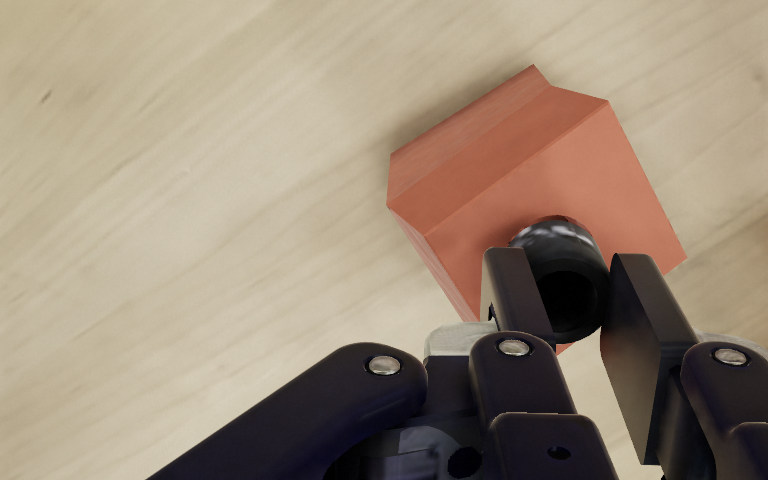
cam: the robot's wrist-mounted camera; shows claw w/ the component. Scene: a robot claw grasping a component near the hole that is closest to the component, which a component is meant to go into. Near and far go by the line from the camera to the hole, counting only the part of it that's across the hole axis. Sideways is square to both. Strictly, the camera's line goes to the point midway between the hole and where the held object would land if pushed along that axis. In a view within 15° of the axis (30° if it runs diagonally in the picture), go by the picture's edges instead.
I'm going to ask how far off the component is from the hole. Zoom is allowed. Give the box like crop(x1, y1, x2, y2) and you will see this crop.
crop(400, 140, 630, 370)
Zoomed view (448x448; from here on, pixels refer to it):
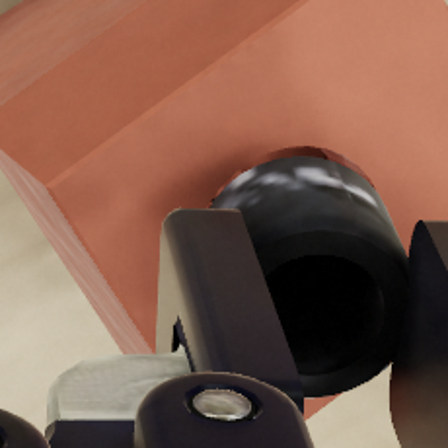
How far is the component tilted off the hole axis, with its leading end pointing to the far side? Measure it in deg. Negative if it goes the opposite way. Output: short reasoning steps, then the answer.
Leading end at (294, 244)
10 mm back along its center line: (306, 285)
If it were straight, that would be at (340, 275)
The difference has a component of 18.1 px to the near side
At about 8.33 px/mm, that's 18.1 / 8.33 = 2.2 mm
Its tail end leans asin(2.2 / 10) = 13° that way, so its leading end points to the far side
=> 13
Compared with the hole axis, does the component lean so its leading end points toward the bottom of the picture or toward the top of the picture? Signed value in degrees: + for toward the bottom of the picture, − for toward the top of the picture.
-16
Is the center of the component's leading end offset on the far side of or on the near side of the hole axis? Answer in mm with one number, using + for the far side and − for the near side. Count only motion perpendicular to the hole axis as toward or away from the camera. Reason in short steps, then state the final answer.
Leading end at (294, 244), hole at (289, 248)
Gap along the axis ≈ 7.0 mm
Pushed straight in, it lands at (265, 225)
Its miss has a component of 33.7 px to the near side
Scale that way ≈ 7.74 px/mm
Offset = 33.7 / 7.74 = 4.4 mm
=> -4.4
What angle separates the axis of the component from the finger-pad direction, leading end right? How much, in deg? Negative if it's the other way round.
1
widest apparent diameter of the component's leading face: 196 px
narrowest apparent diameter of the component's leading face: 170 px
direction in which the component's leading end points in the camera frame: [0.05, -0.39, 0.92]
